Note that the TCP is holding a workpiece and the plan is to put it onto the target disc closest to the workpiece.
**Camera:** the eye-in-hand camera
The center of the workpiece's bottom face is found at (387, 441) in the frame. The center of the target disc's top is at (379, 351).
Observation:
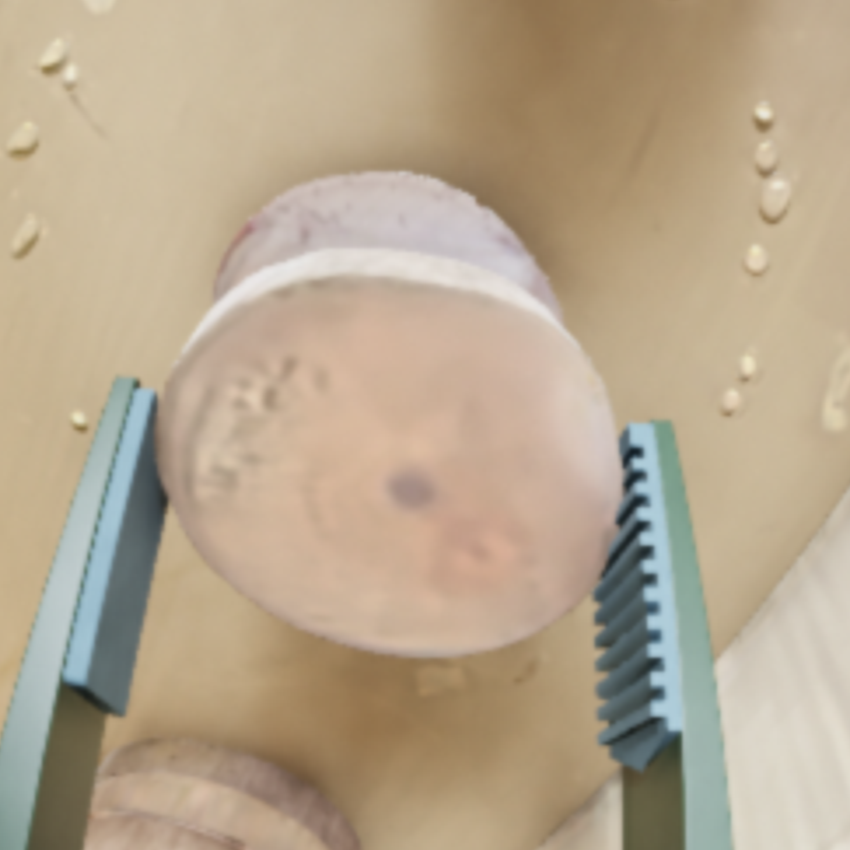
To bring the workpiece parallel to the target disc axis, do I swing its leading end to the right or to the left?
Right

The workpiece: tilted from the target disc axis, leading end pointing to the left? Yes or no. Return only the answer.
Yes

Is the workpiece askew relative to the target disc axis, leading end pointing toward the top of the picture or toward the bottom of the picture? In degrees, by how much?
Up, 0.4 degrees

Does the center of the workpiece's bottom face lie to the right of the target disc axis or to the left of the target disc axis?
Right

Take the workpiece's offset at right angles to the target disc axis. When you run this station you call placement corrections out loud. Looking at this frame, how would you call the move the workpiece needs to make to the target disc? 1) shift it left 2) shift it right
1

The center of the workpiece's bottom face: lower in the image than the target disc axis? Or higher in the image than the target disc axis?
Lower

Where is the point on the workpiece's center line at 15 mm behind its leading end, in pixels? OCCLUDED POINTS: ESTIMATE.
(383, 479)

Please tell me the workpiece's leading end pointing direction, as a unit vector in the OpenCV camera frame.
[0.07, -0.21, 0.97]

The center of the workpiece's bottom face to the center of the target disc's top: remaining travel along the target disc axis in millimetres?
21 mm

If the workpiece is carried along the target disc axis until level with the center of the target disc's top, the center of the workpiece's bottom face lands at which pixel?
(409, 401)

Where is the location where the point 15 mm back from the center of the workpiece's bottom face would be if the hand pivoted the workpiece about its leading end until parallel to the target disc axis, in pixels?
(368, 477)
